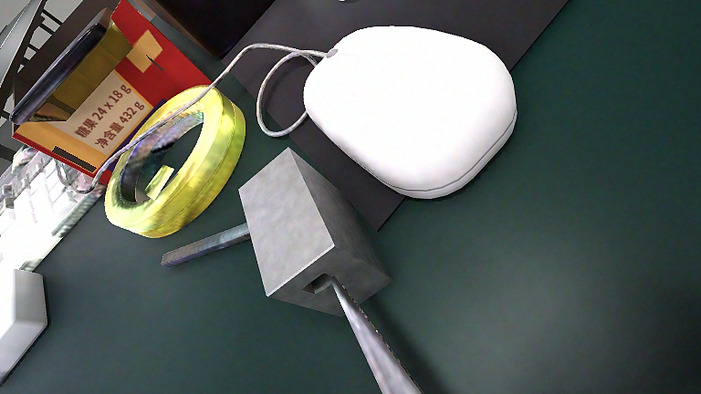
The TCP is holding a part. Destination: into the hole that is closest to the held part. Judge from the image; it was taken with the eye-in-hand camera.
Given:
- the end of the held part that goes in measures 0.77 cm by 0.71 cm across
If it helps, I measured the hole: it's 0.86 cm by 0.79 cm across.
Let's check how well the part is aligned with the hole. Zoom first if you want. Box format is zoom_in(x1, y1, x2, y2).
zoom_in(250, 240, 390, 380)
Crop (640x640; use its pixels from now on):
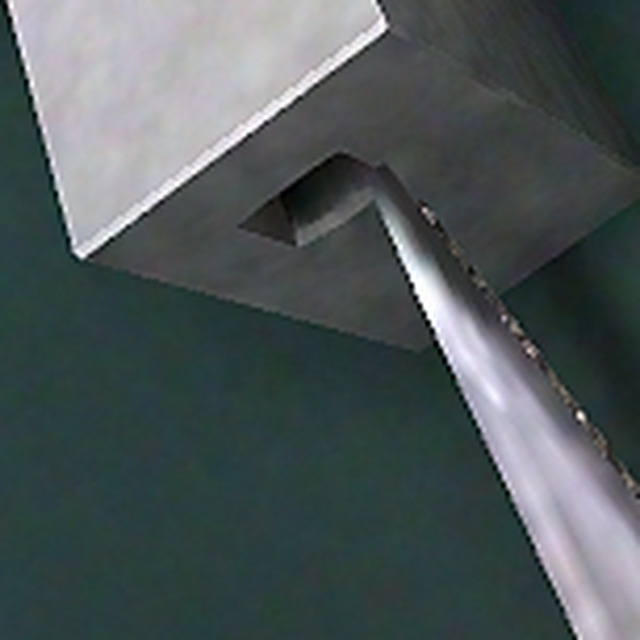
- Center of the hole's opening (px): (320, 202)
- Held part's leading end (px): (396, 190)
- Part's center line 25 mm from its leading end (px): (605, 538)
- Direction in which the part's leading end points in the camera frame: [-0.47, -0.56, 0.68]
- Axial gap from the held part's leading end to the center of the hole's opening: 1.9 mm
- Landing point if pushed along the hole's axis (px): (386, 167)
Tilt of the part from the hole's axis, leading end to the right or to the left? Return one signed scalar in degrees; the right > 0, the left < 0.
-6
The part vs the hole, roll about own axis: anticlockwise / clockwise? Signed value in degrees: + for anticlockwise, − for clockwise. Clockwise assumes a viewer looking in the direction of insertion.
-12
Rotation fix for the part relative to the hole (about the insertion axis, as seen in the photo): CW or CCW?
CCW
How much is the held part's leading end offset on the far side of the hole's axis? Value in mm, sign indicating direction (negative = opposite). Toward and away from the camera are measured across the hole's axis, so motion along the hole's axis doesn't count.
-0.7
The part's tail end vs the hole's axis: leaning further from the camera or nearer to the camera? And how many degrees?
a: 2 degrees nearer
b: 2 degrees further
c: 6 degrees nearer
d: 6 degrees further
c
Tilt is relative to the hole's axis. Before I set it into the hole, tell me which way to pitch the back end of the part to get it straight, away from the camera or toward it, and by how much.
Away from the camera by 6°
